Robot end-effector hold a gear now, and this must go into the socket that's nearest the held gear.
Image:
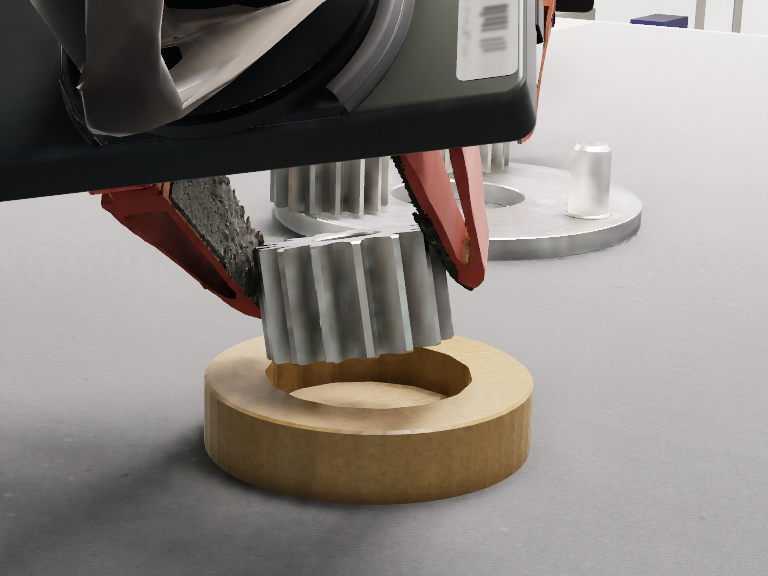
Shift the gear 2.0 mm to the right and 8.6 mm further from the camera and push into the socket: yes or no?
No. Swing the gear's rear end 9° to the right and 10° nearer to the camera, pivoting on its lower end. Then make that move, and guide it straight in.
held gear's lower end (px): (361, 347)
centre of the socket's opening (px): (369, 372)
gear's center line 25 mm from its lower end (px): (346, 237)
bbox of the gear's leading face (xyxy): [268, 330, 454, 365]
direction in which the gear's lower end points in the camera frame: [0.13, 0.99, 0.10]
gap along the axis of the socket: 8.9 mm
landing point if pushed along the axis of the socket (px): (360, 384)
